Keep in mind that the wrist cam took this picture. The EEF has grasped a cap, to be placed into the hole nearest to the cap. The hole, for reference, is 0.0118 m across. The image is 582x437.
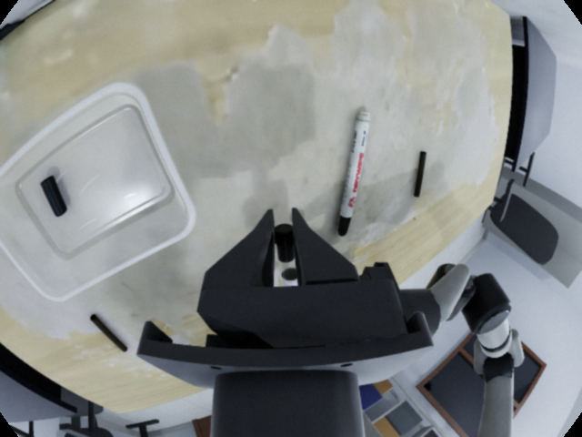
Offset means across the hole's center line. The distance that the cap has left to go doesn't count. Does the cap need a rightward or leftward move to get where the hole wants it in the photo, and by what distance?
Rightward, 2.1 mm
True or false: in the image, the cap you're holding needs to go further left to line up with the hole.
False
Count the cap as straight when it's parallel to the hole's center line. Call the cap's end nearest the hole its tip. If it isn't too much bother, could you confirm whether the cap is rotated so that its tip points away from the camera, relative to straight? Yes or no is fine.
No
